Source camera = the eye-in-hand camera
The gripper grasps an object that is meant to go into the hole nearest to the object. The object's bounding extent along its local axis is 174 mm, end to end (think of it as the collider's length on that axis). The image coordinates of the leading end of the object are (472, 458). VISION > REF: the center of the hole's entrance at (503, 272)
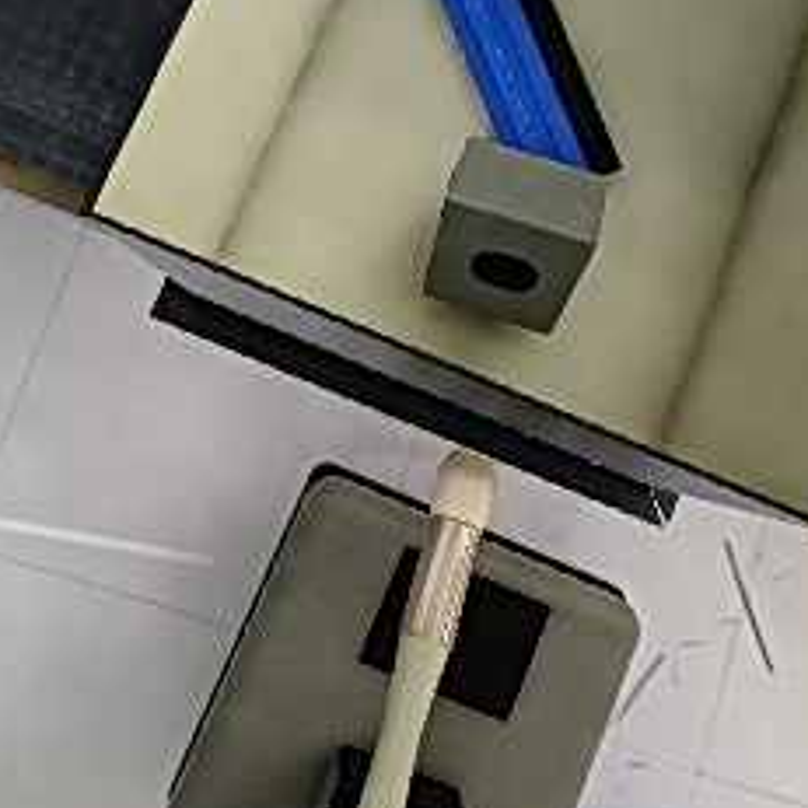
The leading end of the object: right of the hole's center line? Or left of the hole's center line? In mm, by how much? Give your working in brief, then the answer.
Leading end at (472, 458), hole at (503, 272)
Gap along the axis ≈ 67.2 mm
Pushed straight in, it lands at (518, 281)
Its miss has a component of 16.4 px right
Scale that way ≈ 3.11 px/mm
Offset = 16.4 / 3.11 = 5.3 mm
Answer: right, 5.3 mm
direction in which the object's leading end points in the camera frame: [0.28, -0.74, 0.61]
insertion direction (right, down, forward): [0.28, -0.76, 0.59]
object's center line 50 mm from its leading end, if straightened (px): (423, 651)
